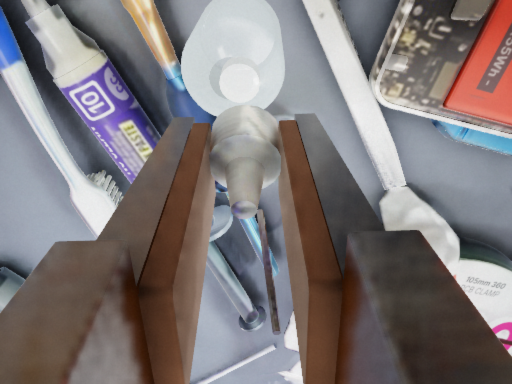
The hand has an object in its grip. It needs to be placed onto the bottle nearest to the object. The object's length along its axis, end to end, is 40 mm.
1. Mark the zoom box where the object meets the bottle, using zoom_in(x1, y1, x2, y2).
zoom_in(130, 40, 380, 290)
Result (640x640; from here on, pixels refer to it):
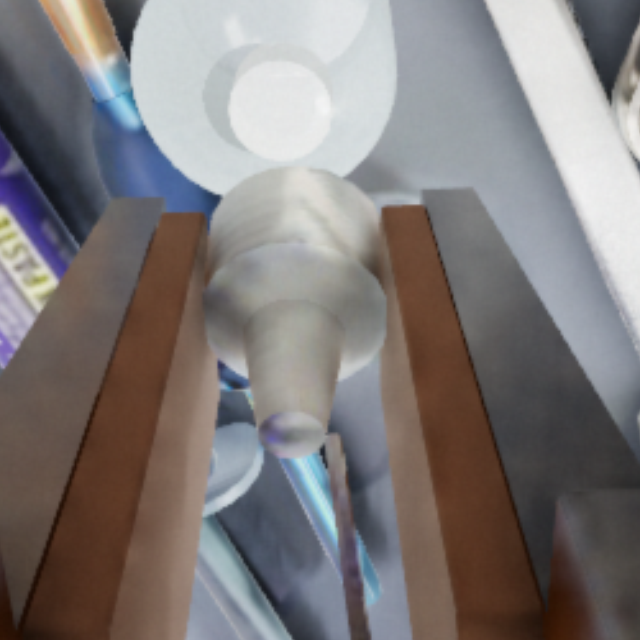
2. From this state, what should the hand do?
Tilt the object's rear end 11° nearer to the camera, pivoting on its leading end. Move the object 2 mm to the left. Then slide it straight on.
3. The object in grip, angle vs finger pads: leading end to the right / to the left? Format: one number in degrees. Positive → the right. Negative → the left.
+1
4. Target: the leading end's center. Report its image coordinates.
(296, 241)
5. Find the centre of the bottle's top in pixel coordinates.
(280, 112)
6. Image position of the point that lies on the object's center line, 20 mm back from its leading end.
(291, 437)
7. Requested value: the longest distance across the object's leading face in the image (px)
176
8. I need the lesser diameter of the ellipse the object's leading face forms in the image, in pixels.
142
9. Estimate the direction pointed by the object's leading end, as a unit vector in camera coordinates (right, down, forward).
[0.00, -0.69, 0.72]
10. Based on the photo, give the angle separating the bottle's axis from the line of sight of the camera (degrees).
19
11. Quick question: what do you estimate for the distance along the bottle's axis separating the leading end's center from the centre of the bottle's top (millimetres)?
27
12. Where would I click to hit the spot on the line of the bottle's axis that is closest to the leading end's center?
(268, 236)
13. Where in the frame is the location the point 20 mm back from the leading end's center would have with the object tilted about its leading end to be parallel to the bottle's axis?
(289, 389)
